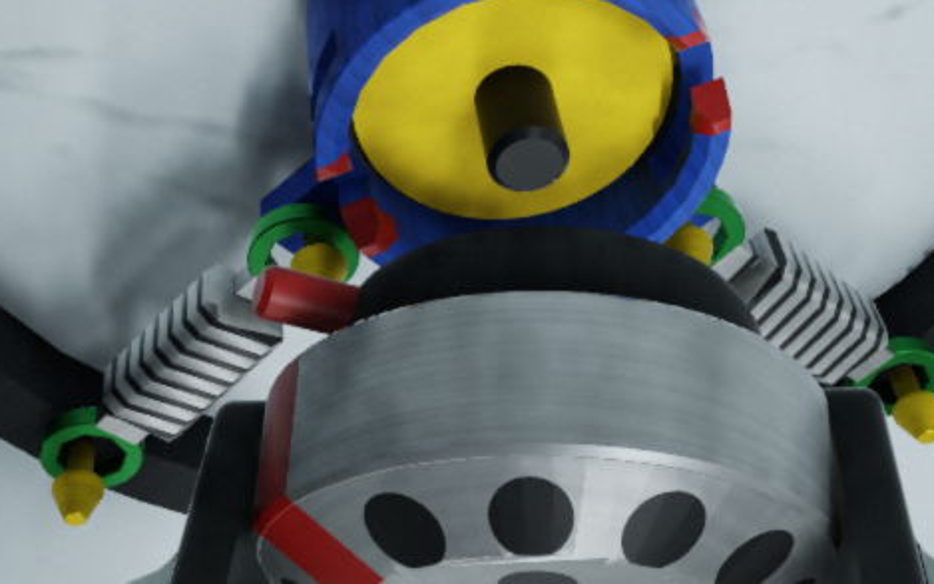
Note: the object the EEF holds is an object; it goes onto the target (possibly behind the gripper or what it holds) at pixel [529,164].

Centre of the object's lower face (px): (545, 329)
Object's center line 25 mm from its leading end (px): (544, 532)
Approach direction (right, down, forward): [-0.13, -0.64, 0.76]
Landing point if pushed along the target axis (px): (499, 118)
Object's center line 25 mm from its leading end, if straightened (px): (583, 498)
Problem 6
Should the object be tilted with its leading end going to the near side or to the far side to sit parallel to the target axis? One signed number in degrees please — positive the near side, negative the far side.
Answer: -14
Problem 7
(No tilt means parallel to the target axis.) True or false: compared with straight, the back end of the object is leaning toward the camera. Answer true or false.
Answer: false
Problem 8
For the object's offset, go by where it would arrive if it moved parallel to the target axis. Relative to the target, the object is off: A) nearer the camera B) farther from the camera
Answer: A
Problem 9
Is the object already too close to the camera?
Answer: Yes
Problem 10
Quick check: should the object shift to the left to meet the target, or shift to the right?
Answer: It should shift to the right.
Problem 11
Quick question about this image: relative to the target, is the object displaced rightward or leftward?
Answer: It's displaced leftward.
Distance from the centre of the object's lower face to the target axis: 9.7 mm
